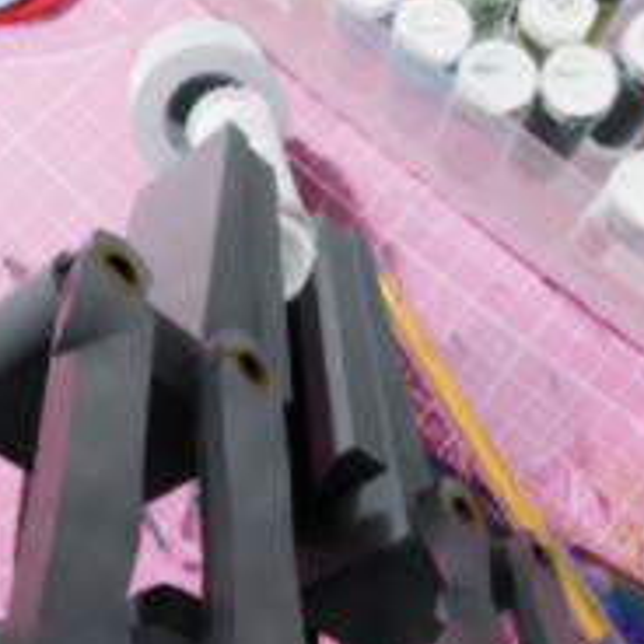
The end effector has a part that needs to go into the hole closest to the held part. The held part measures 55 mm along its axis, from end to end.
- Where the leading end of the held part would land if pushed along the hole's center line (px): (227,117)
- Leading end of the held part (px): (231,128)
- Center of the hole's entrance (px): (210,119)

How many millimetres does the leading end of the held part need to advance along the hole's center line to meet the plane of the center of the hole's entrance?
Unclear at this size: probably 2 to 25 mm. A closer look would settle it.

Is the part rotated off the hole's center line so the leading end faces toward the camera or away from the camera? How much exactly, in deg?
Unclear from this view: somewhere between 26° toward and 4° away. A closer look or another angle would help.
